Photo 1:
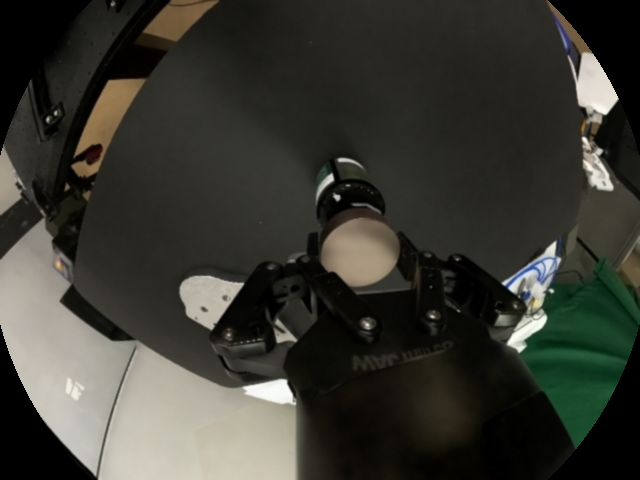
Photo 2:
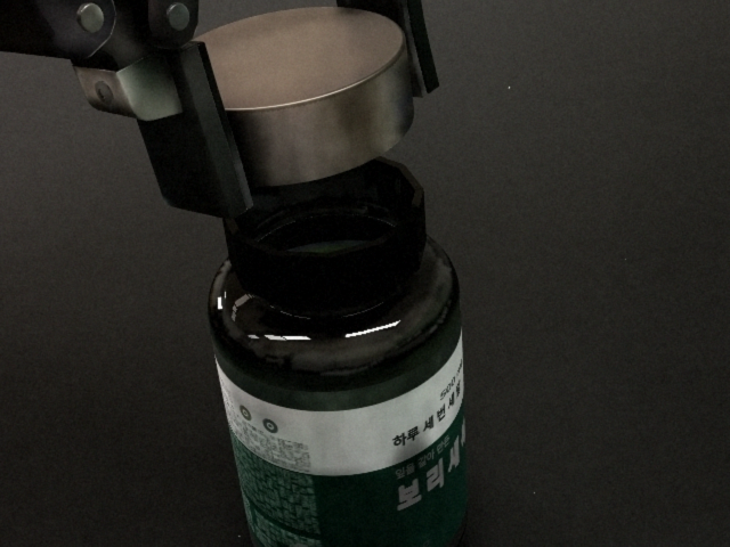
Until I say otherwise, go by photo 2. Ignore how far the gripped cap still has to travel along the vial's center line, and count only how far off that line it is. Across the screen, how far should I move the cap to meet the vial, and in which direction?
4.2 mm to the right
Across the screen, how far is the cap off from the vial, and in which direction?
4.2 mm to the left
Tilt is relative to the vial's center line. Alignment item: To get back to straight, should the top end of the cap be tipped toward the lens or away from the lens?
The top end should be tipped 3° toward the lens.
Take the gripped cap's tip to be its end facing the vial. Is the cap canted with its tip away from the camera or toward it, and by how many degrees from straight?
Tip toward the camera, 3°
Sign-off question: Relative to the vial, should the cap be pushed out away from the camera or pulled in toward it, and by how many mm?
Out away from the camera, 0.8 mm
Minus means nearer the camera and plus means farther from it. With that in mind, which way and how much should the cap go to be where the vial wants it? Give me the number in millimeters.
+0.8 mm
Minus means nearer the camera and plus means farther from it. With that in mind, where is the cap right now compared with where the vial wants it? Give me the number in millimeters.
-0.8 mm
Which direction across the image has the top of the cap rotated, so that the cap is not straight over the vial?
Left
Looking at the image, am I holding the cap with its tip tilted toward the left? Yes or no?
No
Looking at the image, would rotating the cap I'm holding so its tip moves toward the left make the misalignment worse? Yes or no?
No
